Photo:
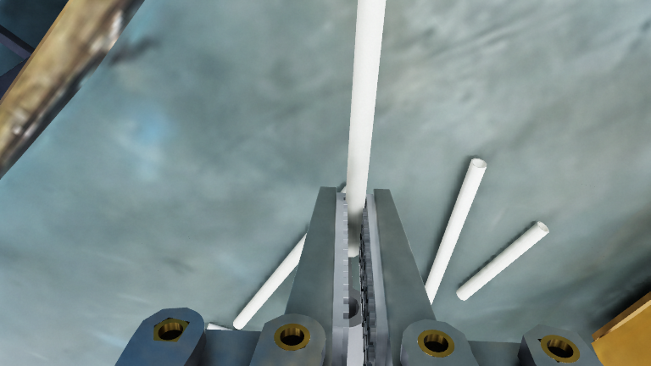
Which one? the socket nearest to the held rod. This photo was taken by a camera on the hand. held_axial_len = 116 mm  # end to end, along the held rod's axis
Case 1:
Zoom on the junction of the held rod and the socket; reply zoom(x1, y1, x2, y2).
zoom(250, 166, 450, 366)
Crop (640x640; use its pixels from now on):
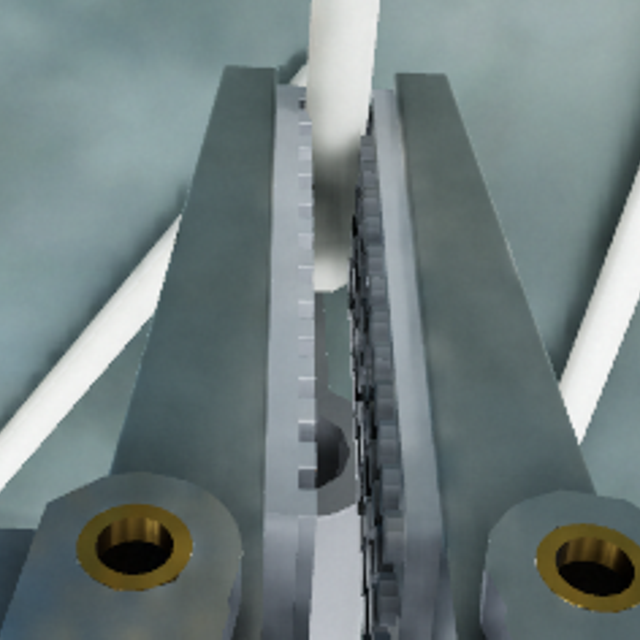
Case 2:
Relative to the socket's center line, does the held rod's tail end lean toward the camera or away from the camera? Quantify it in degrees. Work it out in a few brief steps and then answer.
Leading end at x=323, y=269
30 mm back along its center line: x=342, y=38
If it were straight, that would be at x=344, y=23
The difference has a component of 14.9 px toward the camera
At about 7.75 px/mm, that's 14.9 / 7.75 = 1.9 mm
Its tail end leans asin(1.9 / 30) = 4° that way, so its leading end points away from the camera
Answer: Toward, 4 degrees
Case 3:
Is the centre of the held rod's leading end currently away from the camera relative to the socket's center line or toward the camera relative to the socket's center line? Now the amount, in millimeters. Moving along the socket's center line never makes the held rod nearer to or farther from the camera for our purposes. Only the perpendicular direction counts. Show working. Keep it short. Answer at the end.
Leading end at x=323, y=269, socket at x=305, y=449
Gap along the axis ≈ 33.0 mm
Pushed straight in, it lands at x=306, y=474
Its miss has a component of 24.8 px toward the camera
Scale that way ≈ 7.74 px/mm
Offset = 24.8 / 7.74 = 3.2 mm
Answer: Toward, 3.2 mm
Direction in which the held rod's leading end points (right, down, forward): [-0.02, 0.72, 0.69]
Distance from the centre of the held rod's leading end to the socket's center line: 3.2 mm
